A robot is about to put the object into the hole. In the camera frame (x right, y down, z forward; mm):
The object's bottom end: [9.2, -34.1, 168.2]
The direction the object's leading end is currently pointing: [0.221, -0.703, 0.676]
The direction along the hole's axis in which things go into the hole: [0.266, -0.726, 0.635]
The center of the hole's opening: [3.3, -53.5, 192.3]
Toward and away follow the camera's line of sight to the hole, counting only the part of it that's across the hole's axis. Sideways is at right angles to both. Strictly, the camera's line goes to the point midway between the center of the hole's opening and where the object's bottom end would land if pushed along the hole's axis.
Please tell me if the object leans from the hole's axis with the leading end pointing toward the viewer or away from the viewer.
Away
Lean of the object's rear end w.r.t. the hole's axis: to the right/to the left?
Right
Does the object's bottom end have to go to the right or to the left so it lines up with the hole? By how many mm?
Left, 11.5 mm
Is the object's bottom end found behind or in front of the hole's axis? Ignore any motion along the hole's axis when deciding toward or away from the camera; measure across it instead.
In front
